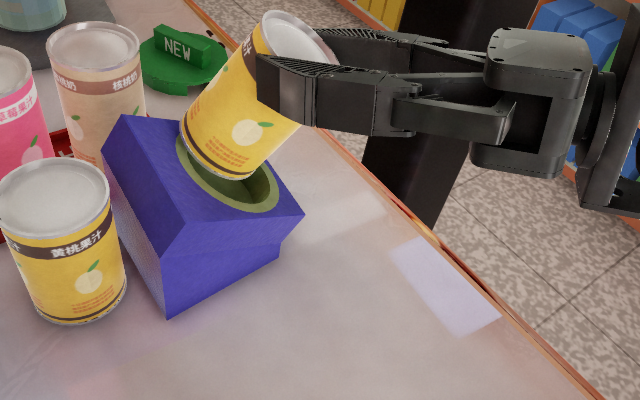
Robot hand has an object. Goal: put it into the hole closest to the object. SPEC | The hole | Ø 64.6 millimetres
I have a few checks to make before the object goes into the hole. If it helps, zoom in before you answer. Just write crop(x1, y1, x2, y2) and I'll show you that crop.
crop(120, 0, 380, 260)
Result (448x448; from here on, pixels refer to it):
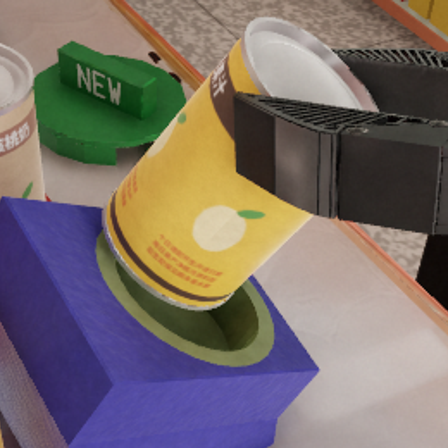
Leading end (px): (171,245)
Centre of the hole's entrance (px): (189,289)
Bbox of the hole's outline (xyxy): [114, 231, 258, 350]
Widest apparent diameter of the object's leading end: 158 px
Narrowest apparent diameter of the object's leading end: 94 px
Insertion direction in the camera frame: [-0.59, 0.66, 0.46]
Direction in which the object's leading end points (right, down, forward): [-0.64, 0.52, 0.56]
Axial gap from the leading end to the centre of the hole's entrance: 5.9 mm
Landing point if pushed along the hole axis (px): (164,256)

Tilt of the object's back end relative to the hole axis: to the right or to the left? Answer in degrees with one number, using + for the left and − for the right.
-6

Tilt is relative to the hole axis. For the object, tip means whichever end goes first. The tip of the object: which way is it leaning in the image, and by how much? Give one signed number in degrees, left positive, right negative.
6°

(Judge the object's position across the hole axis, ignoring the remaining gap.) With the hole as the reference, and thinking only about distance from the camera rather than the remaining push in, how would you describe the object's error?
Further from the camera than the target

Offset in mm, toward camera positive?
-9.5 mm

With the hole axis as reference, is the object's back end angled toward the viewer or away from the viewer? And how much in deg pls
Toward, 9°

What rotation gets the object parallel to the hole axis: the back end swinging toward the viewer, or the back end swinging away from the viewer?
Away
